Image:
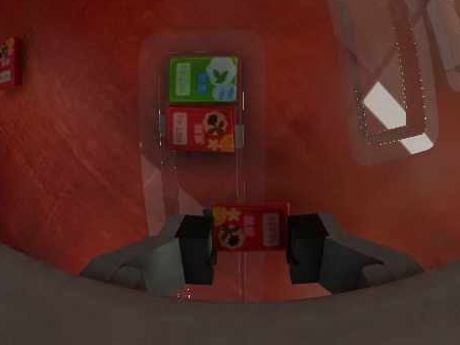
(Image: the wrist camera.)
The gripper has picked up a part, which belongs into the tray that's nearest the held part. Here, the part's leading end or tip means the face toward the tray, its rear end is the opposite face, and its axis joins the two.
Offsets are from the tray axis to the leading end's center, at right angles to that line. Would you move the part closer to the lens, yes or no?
No
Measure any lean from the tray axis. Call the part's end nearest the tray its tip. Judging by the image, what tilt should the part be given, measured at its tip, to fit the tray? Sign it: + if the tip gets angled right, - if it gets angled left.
-2°
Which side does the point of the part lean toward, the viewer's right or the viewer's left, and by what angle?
The viewer's right, 2°
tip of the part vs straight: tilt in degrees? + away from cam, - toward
+10°
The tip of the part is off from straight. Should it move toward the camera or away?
toward
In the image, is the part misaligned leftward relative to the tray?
No
